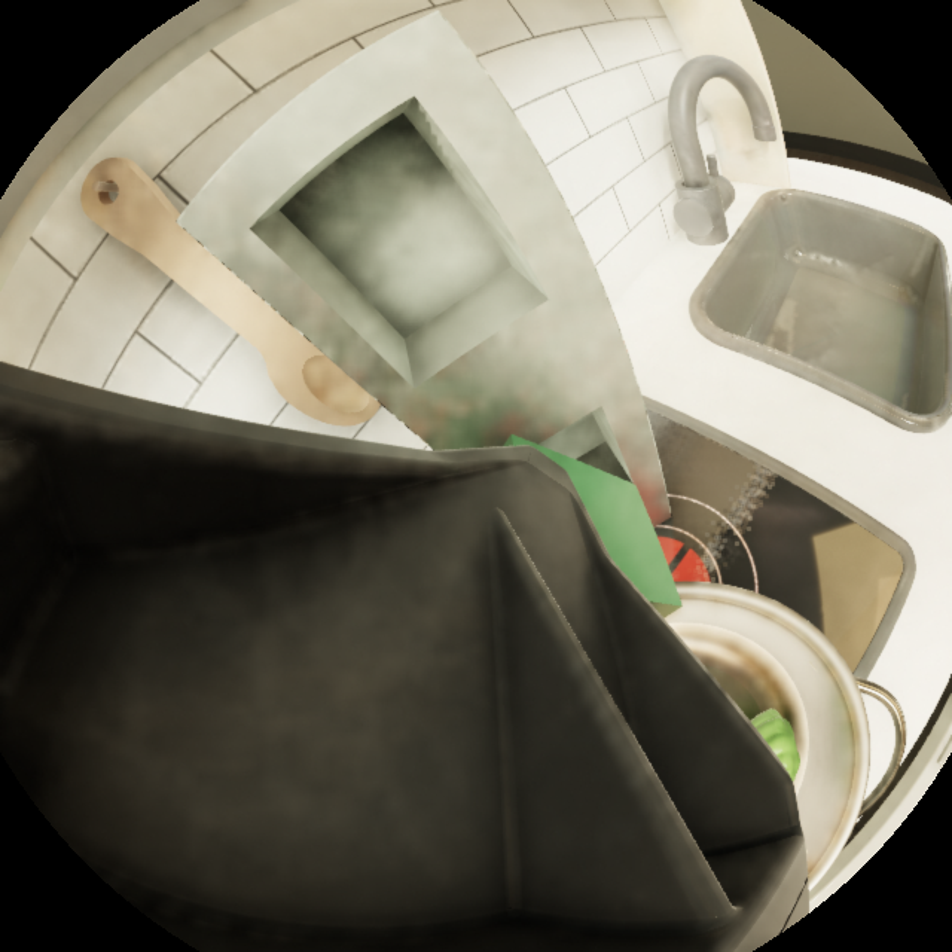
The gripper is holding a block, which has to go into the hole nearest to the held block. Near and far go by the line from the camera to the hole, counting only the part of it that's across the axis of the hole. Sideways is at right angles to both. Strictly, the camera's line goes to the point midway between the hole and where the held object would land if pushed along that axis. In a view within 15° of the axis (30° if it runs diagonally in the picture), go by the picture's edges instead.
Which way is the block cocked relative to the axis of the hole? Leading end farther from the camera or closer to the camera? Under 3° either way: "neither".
farther
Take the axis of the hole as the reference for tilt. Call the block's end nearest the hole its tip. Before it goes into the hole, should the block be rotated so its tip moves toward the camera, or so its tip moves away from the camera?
It should be rotated so its tip moves toward the camera.
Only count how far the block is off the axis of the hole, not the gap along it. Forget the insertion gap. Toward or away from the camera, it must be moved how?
Away from the camera
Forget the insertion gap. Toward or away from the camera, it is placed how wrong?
Too much toward the camera
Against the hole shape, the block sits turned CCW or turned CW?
CCW
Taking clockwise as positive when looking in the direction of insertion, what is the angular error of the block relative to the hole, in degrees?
-32°
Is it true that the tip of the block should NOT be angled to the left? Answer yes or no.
no
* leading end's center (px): [550, 496]
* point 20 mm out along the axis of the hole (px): [604, 533]
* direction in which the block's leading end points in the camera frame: [-0.03, -0.69, 0.73]
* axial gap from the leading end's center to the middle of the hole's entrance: 8.3 mm
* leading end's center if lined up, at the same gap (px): [586, 500]
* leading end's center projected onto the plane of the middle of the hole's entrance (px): [539, 473]
